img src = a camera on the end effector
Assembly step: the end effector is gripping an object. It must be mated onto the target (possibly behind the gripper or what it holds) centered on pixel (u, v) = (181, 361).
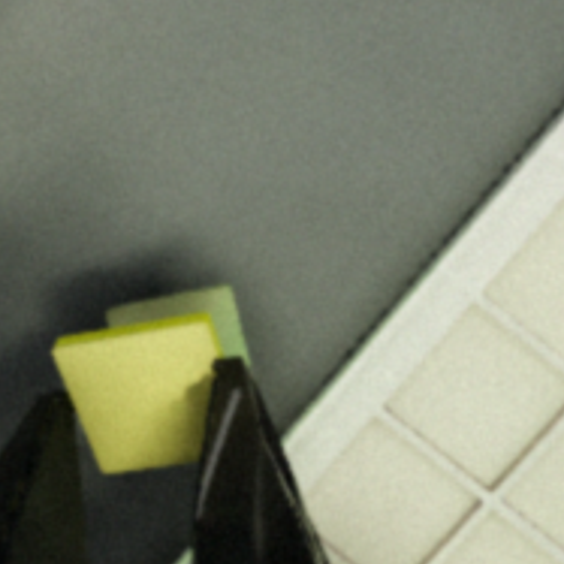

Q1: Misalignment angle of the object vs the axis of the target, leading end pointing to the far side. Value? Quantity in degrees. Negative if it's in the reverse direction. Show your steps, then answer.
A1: Leading end at [154, 390]
10 mm back along its center line: [144, 431]
If it were straight, that would be at [146, 414]
The difference has a component of 18.2 px to the far side
At about 6.11 px/mm, that's 18.2 / 6.11 = 3.0 mm
Its tail end leans asin(3.0 / 10) = 17° that way, so its leading end points to the near side
Final answer: -17
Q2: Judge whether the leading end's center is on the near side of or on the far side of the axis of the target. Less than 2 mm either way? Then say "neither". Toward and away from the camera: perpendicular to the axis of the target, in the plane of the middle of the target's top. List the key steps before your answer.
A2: Leading end at [154, 390], target at [181, 361]
Gap along the axis ≈ 31.9 mm
Pushed straight on, it lands at [174, 330]
Its miss has a component of 27.6 px to the near side
Scale that way ≈ 4.69 px/mm
Offset = 27.6 / 4.69 = 5.9 mm
Final answer: near side
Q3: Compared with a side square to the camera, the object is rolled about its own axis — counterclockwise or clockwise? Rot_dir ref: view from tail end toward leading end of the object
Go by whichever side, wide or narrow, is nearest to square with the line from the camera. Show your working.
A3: Across its leading end, its midline runs from [81, 401] to [231, 378]
Square to the camera, that would run from [78, 369] to [231, 411]
So it's rolled about 29° counterclockwise
Final answer: counterclockwise
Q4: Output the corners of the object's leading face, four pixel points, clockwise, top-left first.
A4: [55, 337], [208, 310], [252, 441], [106, 461]
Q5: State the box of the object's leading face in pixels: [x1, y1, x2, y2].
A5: [55, 310, 252, 461]
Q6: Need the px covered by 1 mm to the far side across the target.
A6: 4.7
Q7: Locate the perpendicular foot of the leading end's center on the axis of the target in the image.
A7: [163, 428]
